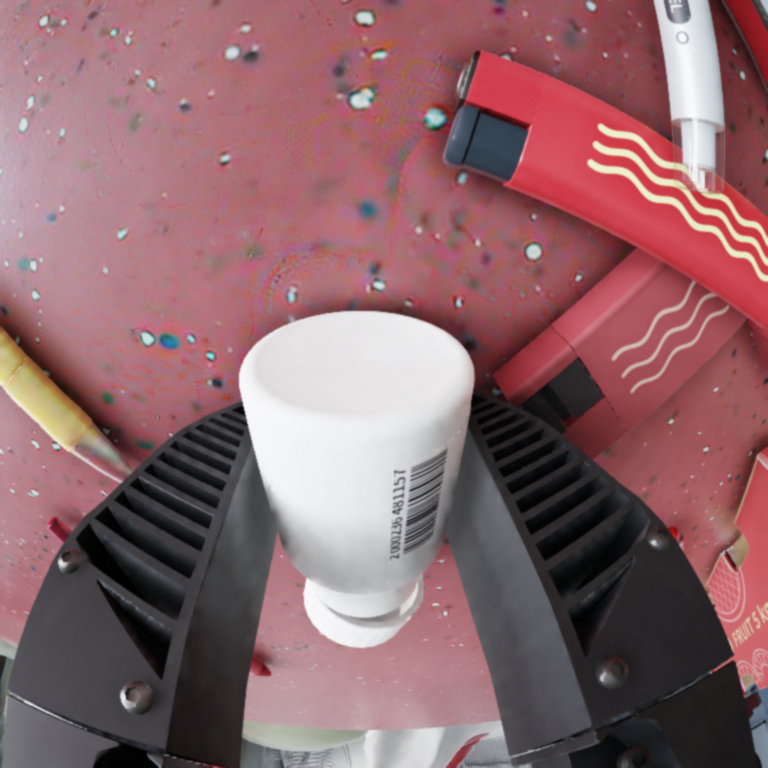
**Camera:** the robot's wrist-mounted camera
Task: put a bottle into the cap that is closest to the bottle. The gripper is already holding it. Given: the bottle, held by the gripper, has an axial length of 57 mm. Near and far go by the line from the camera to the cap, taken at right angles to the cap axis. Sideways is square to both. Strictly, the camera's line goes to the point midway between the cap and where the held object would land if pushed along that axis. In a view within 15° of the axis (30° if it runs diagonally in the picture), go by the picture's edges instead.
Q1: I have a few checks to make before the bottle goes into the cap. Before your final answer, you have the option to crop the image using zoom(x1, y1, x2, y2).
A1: zoom(240, 350, 650, 760)
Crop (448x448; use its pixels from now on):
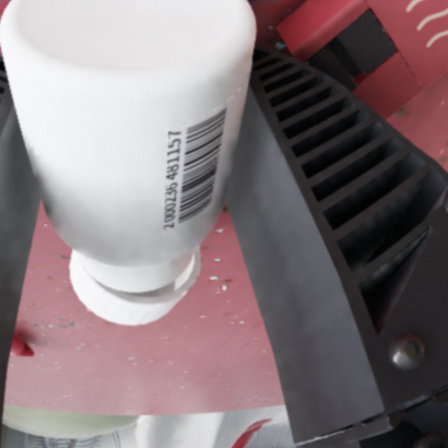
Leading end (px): (135, 238)
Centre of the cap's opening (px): (140, 247)
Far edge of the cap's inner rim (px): (160, 208)
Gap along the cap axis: 6.9 mm
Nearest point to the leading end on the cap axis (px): (148, 232)
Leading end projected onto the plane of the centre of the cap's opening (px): (128, 253)
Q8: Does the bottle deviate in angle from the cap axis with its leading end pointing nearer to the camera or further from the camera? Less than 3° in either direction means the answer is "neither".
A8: Further
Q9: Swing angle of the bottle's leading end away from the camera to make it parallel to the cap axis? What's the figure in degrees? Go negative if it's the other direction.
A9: -7
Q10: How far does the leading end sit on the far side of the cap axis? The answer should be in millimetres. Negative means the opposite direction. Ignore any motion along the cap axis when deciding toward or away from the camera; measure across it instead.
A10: -3.3
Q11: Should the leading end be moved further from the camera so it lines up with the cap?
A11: Yes
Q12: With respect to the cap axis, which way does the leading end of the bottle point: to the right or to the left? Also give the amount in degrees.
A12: Right, 14°
